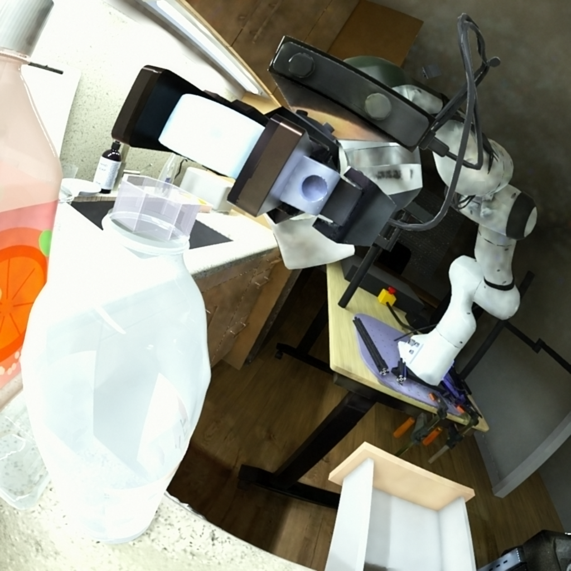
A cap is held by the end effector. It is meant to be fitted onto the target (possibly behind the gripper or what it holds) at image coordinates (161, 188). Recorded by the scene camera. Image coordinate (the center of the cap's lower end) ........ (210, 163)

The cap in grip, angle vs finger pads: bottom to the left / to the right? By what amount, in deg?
0°
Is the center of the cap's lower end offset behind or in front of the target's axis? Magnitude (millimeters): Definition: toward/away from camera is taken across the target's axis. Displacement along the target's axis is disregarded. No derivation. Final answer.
in front, 6.1 mm
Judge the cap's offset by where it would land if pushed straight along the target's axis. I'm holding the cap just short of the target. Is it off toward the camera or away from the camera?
It's off toward the camera.
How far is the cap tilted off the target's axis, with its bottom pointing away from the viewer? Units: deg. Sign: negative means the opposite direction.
1
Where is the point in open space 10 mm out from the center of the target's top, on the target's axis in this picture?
(173, 157)
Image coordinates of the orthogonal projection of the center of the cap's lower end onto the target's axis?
(177, 148)
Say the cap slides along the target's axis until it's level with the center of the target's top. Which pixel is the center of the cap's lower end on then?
(193, 204)
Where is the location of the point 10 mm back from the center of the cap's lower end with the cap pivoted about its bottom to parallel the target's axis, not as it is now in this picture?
(226, 130)
